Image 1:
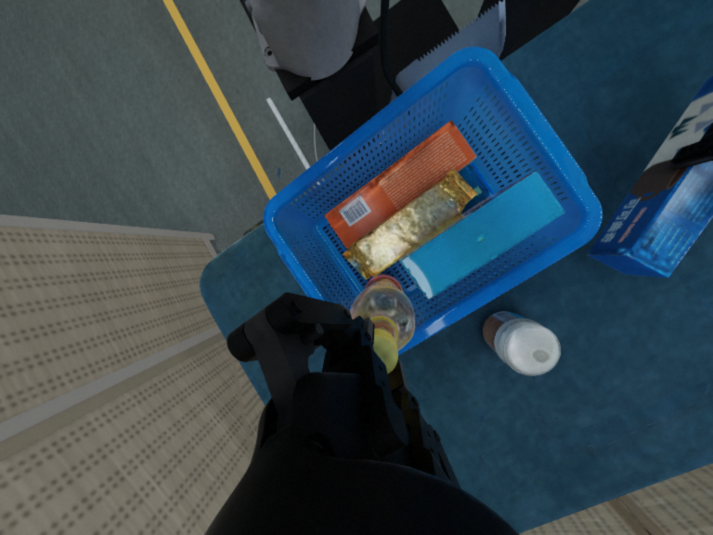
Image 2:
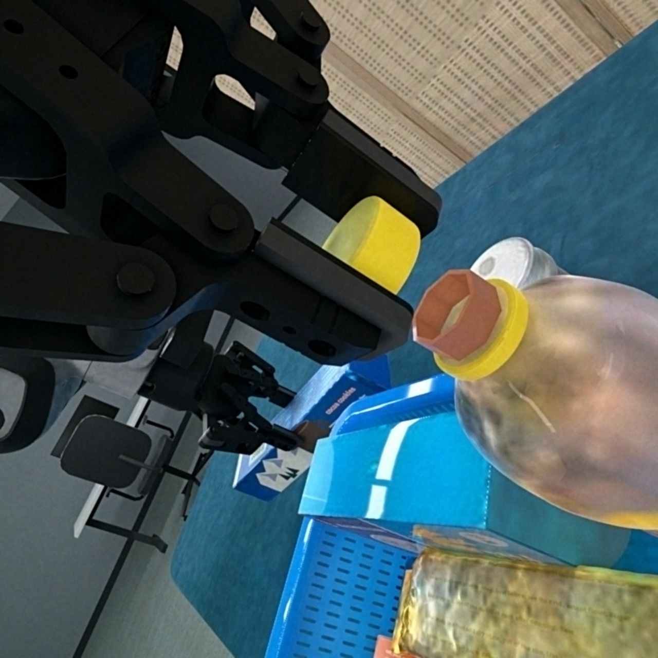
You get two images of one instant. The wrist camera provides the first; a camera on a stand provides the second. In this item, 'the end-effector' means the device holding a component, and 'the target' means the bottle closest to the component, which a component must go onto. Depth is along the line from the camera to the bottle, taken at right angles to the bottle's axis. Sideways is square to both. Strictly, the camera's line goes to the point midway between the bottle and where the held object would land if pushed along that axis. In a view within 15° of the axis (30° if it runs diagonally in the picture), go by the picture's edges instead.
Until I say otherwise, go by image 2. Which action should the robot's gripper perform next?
Shift the component 1.5 mm up in the image and 2.2 mm away from the camera. Then guide it straight on.
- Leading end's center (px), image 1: (376, 347)
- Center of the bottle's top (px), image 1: (380, 339)
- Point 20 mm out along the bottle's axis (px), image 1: (379, 349)
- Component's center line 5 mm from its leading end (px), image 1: (376, 350)
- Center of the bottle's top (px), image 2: (440, 305)
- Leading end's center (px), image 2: (381, 275)
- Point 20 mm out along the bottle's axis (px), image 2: (382, 268)
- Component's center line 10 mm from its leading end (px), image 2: (350, 254)
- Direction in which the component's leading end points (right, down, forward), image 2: [0.81, 0.48, 0.34]
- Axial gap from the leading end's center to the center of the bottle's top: 20.1 mm
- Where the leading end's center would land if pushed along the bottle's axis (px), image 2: (441, 312)
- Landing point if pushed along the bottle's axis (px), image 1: (377, 337)
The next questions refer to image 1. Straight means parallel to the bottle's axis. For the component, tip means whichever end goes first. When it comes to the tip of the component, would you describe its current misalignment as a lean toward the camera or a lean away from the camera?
Toward
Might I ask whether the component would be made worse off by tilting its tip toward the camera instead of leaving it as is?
Yes
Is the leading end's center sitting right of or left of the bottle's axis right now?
Left
